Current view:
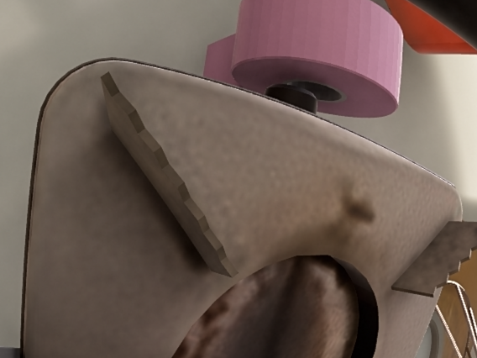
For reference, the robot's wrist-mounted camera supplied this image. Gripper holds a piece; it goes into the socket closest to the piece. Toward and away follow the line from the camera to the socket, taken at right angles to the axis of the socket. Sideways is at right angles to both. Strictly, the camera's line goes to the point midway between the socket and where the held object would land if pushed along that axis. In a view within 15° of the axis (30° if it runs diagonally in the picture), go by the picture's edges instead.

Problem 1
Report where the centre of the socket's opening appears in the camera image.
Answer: [313, 91]

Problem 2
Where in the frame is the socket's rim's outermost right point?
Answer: [341, 97]

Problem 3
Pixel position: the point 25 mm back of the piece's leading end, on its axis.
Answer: [281, 153]

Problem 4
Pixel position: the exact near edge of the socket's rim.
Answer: [315, 83]

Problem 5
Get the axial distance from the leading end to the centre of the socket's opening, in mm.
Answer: 4.0

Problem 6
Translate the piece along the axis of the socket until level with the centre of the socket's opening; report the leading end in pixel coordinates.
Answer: [293, 80]

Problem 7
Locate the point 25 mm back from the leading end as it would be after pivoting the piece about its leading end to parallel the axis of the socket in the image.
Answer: [282, 153]

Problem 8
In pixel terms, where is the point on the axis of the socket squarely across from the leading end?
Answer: [312, 100]

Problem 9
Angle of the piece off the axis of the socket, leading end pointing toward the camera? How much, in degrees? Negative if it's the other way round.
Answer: 3

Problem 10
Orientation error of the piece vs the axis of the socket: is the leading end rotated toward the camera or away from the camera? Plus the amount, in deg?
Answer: 3° toward

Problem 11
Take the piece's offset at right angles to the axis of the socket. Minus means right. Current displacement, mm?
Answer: 8.3 mm

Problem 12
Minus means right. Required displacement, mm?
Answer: -8.3 mm

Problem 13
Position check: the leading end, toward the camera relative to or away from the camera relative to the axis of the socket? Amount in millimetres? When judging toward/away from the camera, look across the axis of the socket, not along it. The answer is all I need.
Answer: 8.7 mm toward

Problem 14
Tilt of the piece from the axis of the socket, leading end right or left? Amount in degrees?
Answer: 1° right
